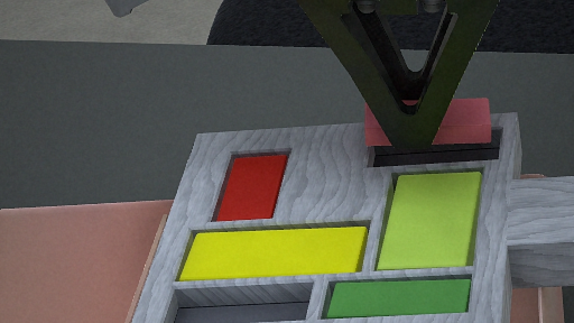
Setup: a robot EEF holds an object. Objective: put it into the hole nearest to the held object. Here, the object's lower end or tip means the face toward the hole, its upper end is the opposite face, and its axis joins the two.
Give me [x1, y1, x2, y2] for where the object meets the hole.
[280, 50, 520, 290]
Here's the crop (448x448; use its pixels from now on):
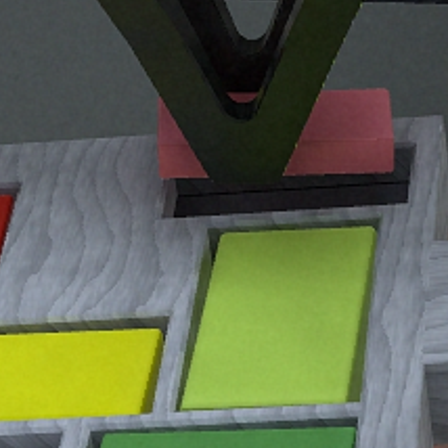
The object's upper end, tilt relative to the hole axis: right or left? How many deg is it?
6° right
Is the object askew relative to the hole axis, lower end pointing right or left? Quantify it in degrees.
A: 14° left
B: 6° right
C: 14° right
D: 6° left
D
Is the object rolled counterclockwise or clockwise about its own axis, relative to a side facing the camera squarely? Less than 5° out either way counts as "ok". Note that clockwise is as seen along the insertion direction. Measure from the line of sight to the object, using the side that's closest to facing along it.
ok
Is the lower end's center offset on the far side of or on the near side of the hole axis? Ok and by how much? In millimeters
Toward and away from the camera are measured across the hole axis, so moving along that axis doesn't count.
5.2 mm to the far side
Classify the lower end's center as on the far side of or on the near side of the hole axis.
far side
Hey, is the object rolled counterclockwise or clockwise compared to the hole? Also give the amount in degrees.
6° counterclockwise
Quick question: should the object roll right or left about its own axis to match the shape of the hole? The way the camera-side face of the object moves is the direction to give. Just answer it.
left
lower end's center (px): [275, 150]
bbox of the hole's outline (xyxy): [157, 142, 414, 218]
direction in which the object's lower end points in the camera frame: [0.05, 0.86, 0.52]
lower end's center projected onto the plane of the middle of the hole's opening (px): [277, 167]
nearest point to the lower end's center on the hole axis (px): [284, 163]
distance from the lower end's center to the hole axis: 5.4 mm
